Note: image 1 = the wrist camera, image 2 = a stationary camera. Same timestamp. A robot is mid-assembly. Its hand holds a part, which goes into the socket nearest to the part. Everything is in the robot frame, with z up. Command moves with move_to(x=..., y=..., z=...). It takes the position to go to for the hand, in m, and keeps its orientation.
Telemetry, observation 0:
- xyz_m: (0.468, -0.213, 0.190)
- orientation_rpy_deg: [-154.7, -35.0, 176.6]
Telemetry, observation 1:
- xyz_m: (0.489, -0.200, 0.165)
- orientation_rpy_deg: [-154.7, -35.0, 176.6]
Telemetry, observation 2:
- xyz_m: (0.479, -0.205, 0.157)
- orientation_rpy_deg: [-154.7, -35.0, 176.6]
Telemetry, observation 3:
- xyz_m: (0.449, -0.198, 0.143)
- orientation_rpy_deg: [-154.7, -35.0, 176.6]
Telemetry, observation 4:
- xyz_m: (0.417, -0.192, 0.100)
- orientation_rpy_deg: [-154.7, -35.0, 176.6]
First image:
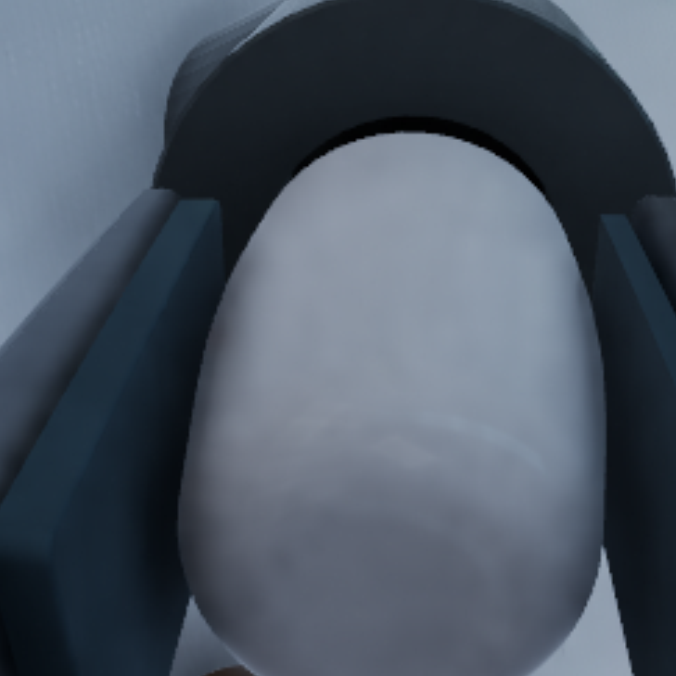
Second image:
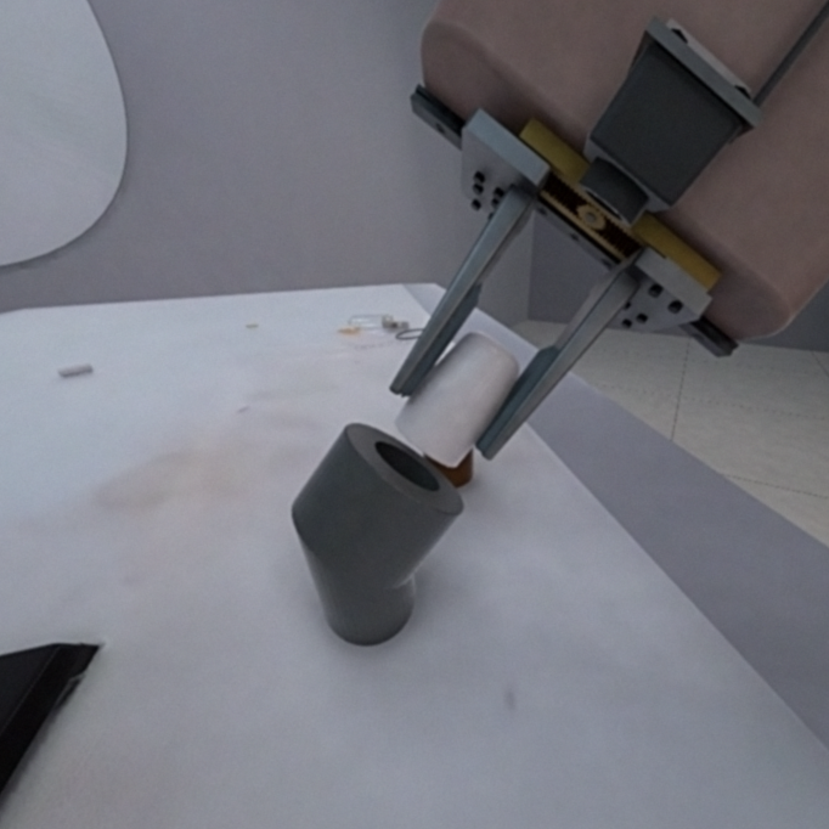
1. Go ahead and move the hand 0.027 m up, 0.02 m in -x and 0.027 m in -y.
move_to(x=0.397, y=-0.219, z=0.127)
